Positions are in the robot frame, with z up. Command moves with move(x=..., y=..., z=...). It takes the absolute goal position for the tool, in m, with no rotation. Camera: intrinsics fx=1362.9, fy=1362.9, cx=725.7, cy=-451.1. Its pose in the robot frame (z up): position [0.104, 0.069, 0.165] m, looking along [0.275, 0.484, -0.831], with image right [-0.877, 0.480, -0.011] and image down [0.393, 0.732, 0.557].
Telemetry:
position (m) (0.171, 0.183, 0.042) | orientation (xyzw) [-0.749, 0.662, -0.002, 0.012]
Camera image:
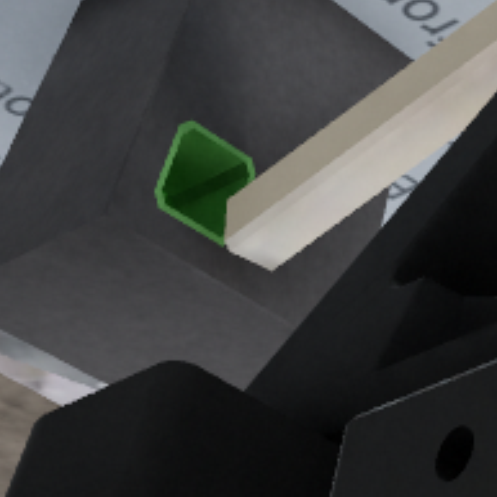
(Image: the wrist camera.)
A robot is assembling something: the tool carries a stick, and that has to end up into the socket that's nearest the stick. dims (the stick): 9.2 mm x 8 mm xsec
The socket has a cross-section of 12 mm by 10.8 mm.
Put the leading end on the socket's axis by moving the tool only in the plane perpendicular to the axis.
move(x=0.172, y=0.177, z=0.037)
